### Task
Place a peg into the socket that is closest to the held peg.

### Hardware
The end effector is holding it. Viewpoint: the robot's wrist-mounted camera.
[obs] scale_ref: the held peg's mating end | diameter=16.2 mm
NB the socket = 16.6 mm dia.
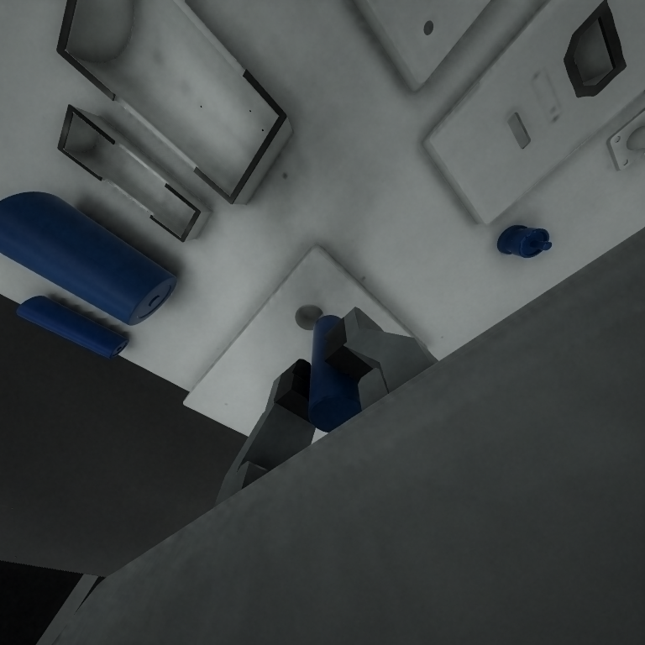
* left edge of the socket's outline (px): (295, 317)
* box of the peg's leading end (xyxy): [313, 314, 346, 343]
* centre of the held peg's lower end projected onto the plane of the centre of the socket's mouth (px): (328, 311)
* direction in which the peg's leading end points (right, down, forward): [-0.01, -0.47, 0.88]
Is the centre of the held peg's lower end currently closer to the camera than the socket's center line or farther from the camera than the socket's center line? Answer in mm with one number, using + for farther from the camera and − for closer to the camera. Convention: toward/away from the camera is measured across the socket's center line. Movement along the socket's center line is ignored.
-5
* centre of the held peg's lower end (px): (329, 329)
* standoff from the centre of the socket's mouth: 21 mm
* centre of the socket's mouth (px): (309, 317)
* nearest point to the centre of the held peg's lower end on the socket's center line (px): (307, 337)
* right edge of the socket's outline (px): (324, 318)
